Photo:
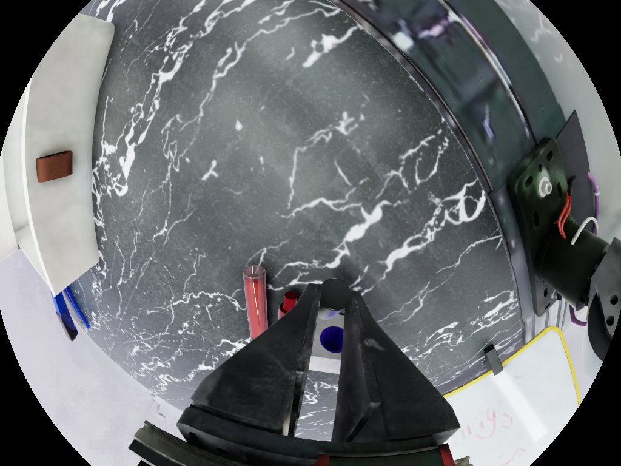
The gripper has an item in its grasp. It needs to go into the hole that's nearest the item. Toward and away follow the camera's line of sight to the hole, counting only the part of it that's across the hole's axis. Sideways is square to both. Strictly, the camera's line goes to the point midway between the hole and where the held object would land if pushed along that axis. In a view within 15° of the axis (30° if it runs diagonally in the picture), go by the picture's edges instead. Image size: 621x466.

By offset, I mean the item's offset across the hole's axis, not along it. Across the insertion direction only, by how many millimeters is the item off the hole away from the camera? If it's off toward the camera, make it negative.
+6.9 mm
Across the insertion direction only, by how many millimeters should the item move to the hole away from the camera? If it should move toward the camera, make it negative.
-6.9 mm
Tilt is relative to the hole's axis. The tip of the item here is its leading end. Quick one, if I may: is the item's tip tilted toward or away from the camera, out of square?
Away
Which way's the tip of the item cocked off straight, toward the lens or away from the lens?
Away
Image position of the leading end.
(325, 307)
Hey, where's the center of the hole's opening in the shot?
(335, 339)
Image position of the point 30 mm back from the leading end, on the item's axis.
(332, 298)
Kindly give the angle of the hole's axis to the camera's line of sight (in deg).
29°
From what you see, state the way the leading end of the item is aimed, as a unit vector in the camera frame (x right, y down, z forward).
[-0.04, 0.48, 0.88]
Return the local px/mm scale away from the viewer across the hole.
1.3
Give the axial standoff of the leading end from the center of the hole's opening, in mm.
20.8 mm
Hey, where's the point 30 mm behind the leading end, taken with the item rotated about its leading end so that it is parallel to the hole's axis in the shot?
(336, 276)
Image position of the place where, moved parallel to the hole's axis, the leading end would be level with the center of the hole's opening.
(319, 323)
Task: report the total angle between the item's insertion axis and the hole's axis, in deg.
25°
